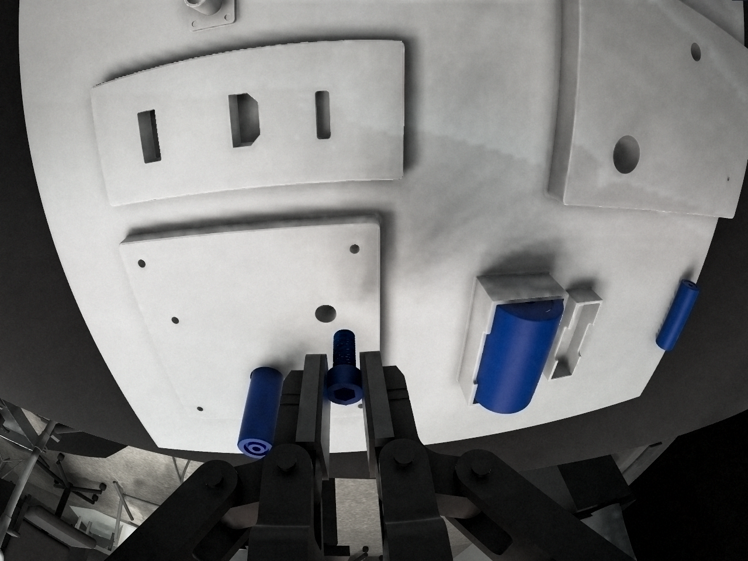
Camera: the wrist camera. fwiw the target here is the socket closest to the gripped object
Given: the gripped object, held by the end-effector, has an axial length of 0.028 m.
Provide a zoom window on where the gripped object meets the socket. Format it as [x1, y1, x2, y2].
[260, 290, 400, 430]
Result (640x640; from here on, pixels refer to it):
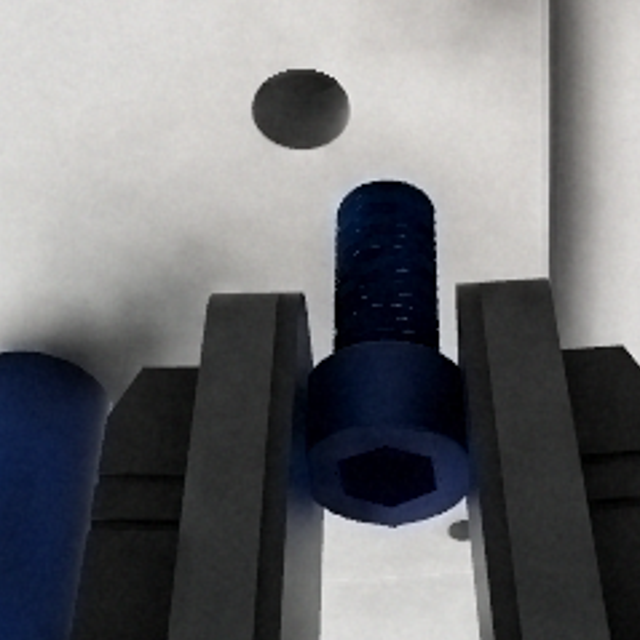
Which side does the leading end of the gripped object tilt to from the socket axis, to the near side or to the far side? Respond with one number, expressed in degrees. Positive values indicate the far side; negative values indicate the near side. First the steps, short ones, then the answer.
Leading end at (385, 211)
20 mm back along its center line: (386, 392)
If it were straight, that would be at (393, 377)
The difference has a component of 16.3 px to the far side
At about 9.32 px/mm, that's 16.3 / 9.32 = 1.7 mm
Its rear end leans asin(1.7 / 20) = 5° that way, so its leading end points to the near side
Answer: -5
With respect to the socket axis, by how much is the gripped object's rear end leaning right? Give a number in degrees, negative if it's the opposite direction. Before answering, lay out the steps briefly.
Leading end at (385, 211)
20 mm back along its center line: (386, 392)
If it were straight, that would be at (393, 377)
The difference has a component of 6.6 px left
At about 13.36 px/mm, that's 6.6 / 13.36 = 0.5 mm
Its rear end leans asin(0.5 / 20) = 1° that way, so its leading end points right
Answer: -1
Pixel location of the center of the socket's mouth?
(301, 110)
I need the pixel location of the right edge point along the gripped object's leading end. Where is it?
(434, 211)
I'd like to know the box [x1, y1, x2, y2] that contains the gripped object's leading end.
[336, 175, 434, 245]
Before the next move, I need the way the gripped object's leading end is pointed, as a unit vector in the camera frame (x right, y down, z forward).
[-0.07, -0.57, 0.82]
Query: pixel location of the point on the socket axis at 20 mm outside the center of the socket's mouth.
(297, 251)
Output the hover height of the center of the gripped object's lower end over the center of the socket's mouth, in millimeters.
15.1
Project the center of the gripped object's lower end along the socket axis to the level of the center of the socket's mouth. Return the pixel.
(381, 108)
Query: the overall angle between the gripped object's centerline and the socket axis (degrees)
5
